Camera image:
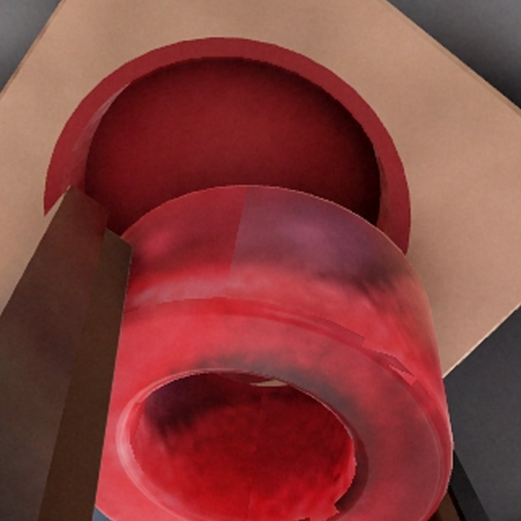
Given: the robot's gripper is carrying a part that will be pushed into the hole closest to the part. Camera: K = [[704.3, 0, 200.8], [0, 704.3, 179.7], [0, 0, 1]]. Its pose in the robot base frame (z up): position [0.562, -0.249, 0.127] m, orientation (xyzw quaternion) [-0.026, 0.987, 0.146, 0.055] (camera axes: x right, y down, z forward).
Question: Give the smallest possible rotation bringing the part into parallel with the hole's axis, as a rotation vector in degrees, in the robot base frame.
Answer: [14, -2, 0]

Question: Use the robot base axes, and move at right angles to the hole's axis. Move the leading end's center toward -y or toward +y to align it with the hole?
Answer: -y

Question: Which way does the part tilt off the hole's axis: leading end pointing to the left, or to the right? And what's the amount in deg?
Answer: 1° right

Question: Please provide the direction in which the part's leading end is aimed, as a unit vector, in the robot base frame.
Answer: [-0.04, -0.25, -0.97]

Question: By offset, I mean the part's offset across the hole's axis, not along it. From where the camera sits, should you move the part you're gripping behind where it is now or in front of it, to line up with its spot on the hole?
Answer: In front

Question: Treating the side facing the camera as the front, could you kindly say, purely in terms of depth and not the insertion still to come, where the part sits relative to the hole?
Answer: Behind it

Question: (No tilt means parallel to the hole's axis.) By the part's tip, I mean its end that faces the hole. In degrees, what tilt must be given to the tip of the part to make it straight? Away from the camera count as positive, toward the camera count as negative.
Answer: +15°

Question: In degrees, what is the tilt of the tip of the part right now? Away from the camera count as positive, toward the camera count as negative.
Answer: -15°
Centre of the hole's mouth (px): [221, 223]
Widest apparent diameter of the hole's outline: 332 px
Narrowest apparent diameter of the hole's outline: 310 px
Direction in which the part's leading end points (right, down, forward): [0.16, -0.51, 0.84]
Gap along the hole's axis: 8.1 mm
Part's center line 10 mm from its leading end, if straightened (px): [253, 380]
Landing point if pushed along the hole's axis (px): [261, 284]
